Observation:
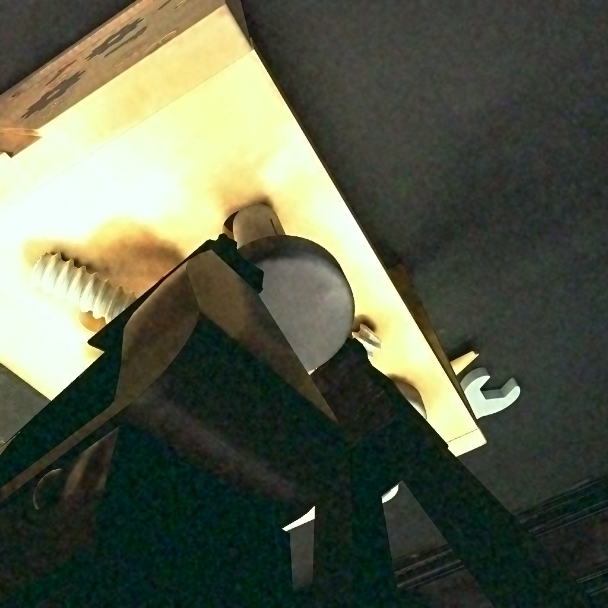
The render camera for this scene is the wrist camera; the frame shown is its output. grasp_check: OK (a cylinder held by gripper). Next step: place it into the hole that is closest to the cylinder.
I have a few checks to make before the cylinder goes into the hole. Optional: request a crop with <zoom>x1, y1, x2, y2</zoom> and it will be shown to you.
<zoom>140, 150, 350, 360</zoom>
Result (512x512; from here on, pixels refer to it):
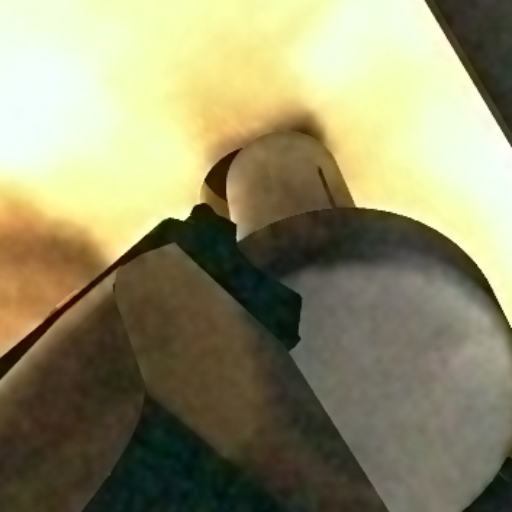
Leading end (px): (283, 184)
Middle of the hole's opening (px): (264, 202)
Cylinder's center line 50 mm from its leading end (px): (345, 390)
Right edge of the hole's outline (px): (329, 194)
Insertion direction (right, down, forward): [-0.13, -0.61, 0.78]
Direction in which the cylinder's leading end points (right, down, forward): [-0.18, -0.49, 0.85]
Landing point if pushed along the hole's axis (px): (282, 177)
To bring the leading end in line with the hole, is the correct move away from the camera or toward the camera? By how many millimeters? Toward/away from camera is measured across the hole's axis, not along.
Away, 3.2 mm
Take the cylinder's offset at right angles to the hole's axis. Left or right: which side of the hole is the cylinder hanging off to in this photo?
right
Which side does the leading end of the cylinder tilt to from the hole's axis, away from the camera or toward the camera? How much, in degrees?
Away, 8 deg
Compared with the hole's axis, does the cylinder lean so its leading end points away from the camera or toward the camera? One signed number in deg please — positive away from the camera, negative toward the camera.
8
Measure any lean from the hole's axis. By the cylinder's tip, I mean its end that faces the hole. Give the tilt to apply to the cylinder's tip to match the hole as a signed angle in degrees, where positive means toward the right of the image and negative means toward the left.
+3°
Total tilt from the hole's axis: 8 deg
